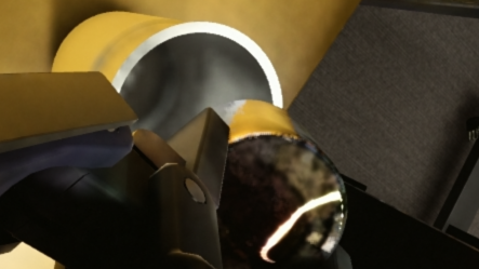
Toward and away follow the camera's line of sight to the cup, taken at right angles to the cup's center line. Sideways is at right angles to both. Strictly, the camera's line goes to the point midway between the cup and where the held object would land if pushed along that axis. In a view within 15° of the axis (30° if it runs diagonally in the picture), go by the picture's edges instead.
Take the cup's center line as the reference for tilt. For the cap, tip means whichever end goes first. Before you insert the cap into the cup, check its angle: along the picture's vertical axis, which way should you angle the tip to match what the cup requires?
Down
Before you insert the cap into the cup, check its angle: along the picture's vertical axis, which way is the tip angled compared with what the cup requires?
Up
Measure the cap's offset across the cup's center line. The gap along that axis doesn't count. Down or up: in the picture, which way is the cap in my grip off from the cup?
down
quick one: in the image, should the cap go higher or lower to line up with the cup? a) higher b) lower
a
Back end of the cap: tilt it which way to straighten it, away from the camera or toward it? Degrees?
Away from the camera, 14.8°
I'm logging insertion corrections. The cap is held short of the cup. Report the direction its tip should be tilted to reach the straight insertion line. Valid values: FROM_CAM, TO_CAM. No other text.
TO_CAM
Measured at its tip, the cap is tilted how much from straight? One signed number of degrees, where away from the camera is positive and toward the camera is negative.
+14.8°
